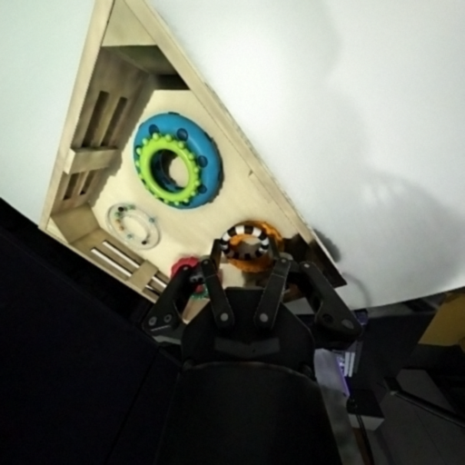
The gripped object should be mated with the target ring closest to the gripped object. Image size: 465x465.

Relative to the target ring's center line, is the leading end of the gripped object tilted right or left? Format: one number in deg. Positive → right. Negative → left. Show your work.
Leading end at (244, 241)
10 mm back along its center line: (244, 247)
If it were straight, that would be at (243, 246)
The difference has a component of 1.0 px right
At about 0.83 px/mm, that's 1.0 / 0.83 = 1.2 mm
Its rear end leans asin(1.2 / 10) = 7° that way, so its leading end points left
=> -7

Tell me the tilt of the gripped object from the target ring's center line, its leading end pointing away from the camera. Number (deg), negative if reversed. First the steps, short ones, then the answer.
Leading end at (244, 241)
10 mm back along its center line: (244, 247)
If it were straight, that would be at (243, 246)
The difference has a component of 1.3 px farther from the camera
At about 0.65 px/mm, that's 1.3 / 0.65 = 2.0 mm
Its rear end leans asin(2.0 / 10) = 12° that way, so its leading end points closer to the camera
=> -12

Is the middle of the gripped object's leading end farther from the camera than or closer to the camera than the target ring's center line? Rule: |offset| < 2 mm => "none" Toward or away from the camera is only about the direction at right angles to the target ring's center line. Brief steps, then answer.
Leading end at (244, 241), target ring at (251, 253)
Gap along the axis ≈ 8.1 mm
Pushed straight on, it lands at (244, 238)
Its miss has a component of 14.4 px closer to the camera
Scale that way ≈ 0.58 px/mm
Offset = 14.4 / 0.58 = 24.8 mm
=> Closer
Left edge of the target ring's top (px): (224, 249)
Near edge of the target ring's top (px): (254, 229)
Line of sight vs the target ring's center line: 41 deg
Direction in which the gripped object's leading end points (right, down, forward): [0.04, -0.70, 0.72]
